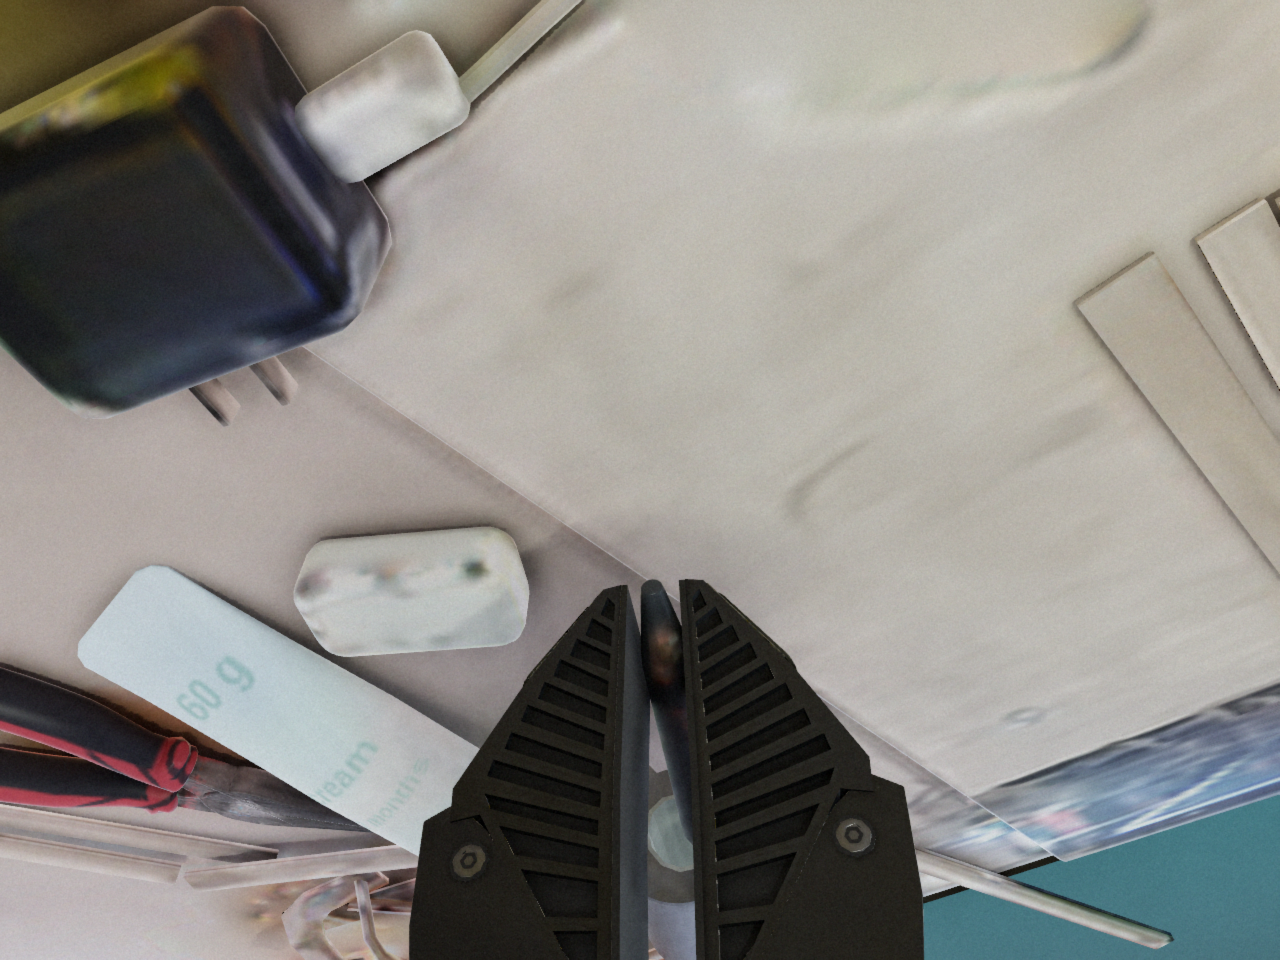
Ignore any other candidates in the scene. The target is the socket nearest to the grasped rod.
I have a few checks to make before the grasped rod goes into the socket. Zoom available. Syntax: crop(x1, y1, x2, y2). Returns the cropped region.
crop(570, 690, 830, 950)
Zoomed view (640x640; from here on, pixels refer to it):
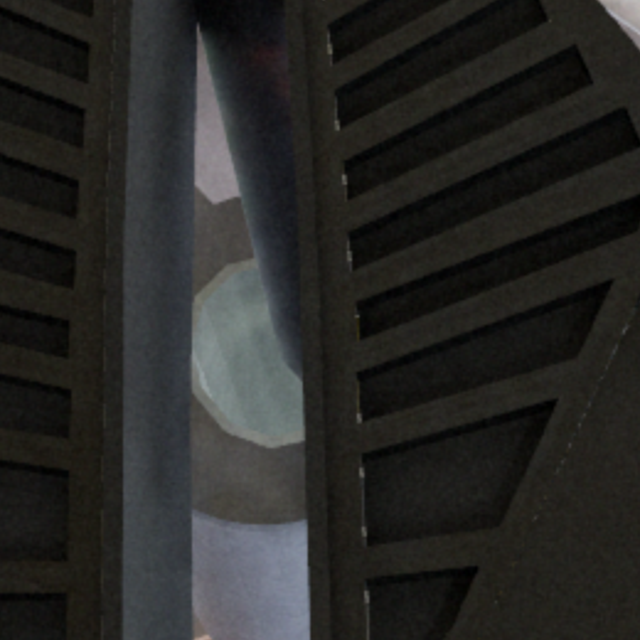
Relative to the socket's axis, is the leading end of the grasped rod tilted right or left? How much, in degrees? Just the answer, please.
Left, 2°
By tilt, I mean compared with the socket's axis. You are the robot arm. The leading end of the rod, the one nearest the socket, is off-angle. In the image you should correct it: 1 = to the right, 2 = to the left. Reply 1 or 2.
1
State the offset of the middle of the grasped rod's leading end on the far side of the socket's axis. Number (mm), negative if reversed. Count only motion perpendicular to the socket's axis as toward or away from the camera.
-2.3
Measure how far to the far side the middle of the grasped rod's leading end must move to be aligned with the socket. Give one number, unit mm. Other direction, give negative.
2.3
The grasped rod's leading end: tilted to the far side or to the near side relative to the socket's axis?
Near side
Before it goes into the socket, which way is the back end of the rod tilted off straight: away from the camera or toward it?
The back end is tilted 5° away from the camera.
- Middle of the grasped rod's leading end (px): (331, 341)
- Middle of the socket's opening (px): (270, 348)
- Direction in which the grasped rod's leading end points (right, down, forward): [0.16, 0.79, 0.60]
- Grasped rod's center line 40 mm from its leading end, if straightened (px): (266, 109)
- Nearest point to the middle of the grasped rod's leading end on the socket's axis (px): (267, 337)
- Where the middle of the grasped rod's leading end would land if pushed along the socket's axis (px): (334, 352)
